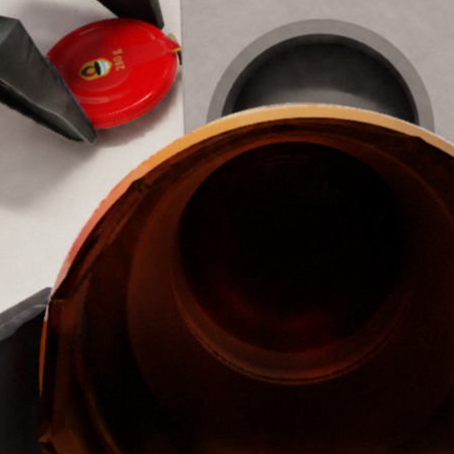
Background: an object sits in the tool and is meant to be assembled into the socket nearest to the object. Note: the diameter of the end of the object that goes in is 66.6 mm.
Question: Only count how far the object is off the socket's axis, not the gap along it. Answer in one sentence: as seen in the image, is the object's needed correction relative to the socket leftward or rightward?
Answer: Its needed correction is rightward.

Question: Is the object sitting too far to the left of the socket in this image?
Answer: Yes

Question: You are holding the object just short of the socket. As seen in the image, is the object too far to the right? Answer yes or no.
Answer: No

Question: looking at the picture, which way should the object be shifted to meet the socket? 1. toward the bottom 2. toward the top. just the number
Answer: 2

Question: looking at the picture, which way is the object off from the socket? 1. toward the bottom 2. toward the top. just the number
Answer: 1

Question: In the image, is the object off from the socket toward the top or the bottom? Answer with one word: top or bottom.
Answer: bottom

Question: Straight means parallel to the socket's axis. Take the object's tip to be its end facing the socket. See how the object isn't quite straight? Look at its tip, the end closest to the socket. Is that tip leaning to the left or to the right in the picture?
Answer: Left

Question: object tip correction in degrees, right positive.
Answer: 7

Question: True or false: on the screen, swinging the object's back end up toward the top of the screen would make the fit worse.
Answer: False

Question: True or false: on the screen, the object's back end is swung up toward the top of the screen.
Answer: False
